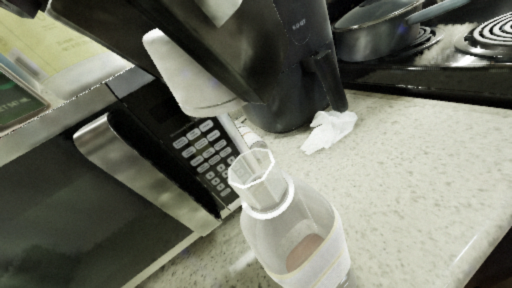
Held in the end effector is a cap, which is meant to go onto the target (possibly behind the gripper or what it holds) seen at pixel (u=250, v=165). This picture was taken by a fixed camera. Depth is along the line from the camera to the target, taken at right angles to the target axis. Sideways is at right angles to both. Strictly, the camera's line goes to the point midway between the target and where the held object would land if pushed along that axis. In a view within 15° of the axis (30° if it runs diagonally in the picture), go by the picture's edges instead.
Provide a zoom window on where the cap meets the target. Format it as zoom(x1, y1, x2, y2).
zoom(140, 40, 350, 250)
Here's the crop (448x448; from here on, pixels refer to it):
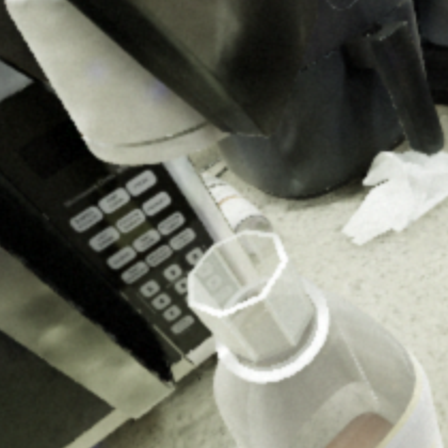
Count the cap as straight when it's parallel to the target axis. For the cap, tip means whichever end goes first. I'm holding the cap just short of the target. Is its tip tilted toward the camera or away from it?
Away from the camera.
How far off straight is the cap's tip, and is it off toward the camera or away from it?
11°, away from the camera
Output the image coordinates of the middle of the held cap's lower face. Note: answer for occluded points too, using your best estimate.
(176, 112)
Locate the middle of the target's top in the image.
(234, 268)
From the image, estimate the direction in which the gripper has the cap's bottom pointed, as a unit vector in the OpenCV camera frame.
[0.23, 0.68, 0.69]
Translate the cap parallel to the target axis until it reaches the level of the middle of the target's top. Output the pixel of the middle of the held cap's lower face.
(258, 254)
